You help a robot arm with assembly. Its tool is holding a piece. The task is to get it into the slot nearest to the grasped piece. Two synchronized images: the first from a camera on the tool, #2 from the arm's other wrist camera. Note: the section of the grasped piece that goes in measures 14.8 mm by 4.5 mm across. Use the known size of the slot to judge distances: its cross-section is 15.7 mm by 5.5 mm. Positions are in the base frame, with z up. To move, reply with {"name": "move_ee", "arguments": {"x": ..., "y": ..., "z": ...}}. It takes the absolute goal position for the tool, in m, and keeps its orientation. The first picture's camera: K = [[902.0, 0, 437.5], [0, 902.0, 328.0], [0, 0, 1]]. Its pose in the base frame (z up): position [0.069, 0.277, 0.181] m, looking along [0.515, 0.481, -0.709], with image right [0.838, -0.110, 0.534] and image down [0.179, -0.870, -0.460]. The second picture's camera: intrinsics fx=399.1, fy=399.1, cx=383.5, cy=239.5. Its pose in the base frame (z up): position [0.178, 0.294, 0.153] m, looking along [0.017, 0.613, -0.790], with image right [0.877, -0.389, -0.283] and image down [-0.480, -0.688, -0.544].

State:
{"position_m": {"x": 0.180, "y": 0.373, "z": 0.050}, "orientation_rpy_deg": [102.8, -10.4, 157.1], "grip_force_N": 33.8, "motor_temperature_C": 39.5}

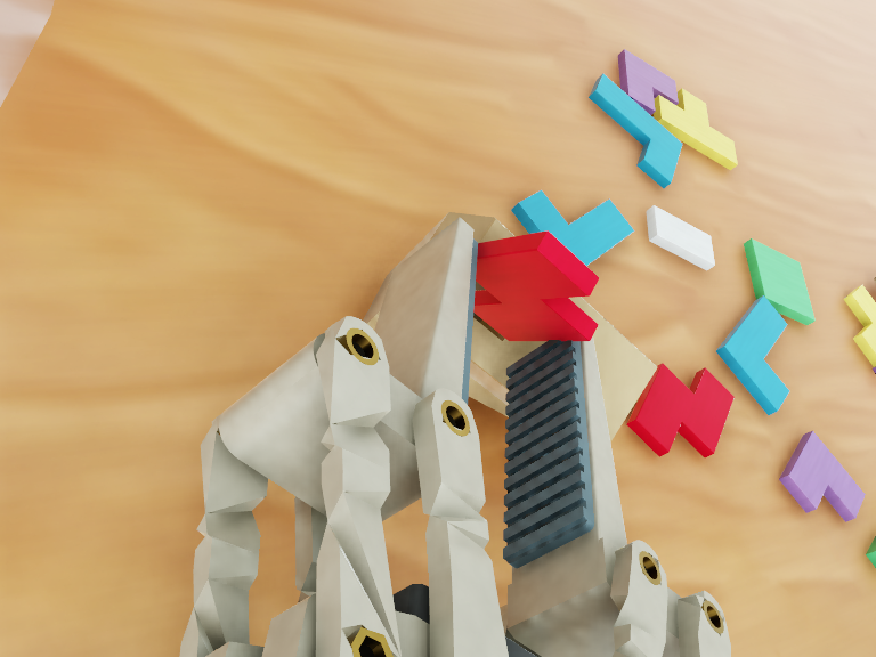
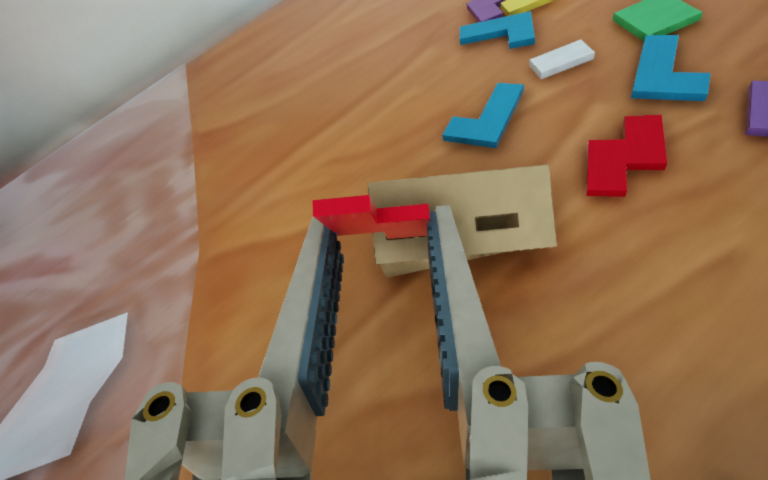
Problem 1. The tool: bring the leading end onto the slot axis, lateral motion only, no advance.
{"name": "move_ee", "arguments": {"x": 0.180, "y": 0.373, "z": 0.050}}
